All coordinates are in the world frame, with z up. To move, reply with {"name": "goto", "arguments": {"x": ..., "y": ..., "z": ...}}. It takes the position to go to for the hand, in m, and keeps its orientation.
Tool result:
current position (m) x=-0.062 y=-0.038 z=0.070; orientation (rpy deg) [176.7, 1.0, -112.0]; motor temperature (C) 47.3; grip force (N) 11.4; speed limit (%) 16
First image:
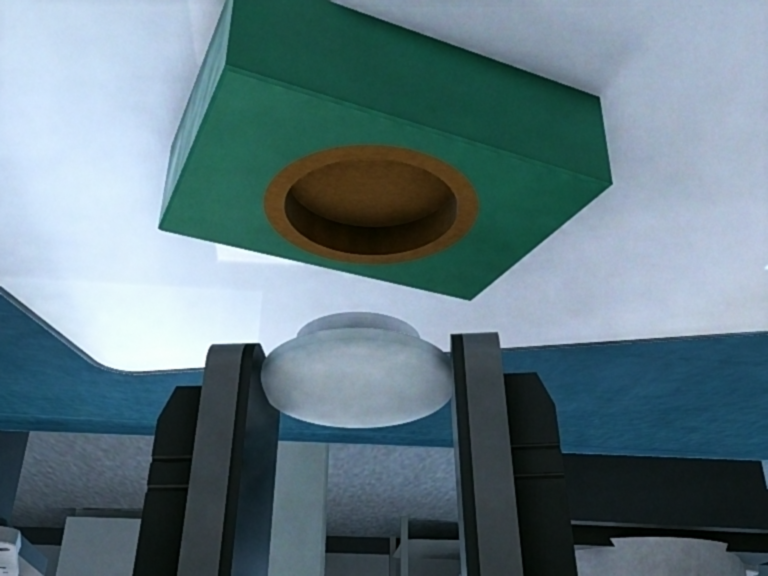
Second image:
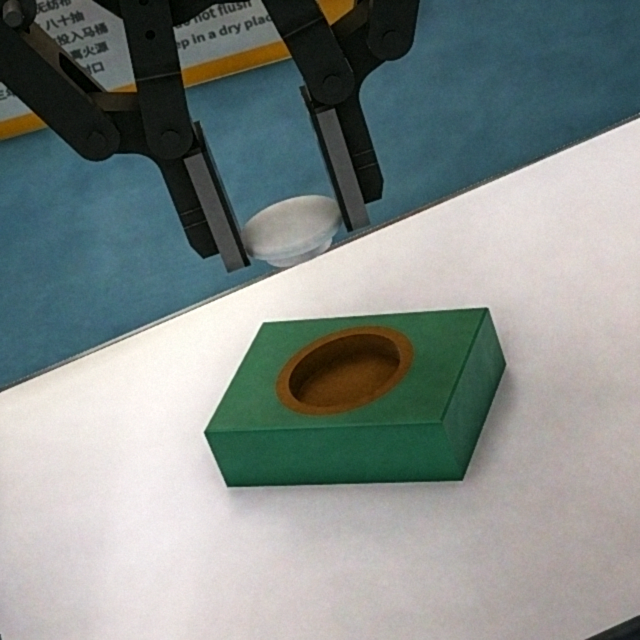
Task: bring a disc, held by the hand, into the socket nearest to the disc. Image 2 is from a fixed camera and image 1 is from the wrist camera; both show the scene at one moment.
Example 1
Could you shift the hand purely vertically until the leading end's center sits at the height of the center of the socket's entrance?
{"name": "goto", "arguments": {"x": -0.062, "y": -0.038, "z": 0.037}}
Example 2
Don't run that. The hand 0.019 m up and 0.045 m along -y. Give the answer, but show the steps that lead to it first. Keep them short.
Now at x=-0.062 y=-0.038 z=0.070
Move by x=0.000 y=-0.045 z=0.019
x: -0.062 + 0.000 = -0.062
y: -0.038 - 0.045 = -0.083
z: 0.070 + 0.019 = 0.089
=> {"name": "goto", "arguments": {"x": -0.062, "y": -0.083, "z": 0.089}}
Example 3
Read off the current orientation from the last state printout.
[176.7, 1.0, -112.0]
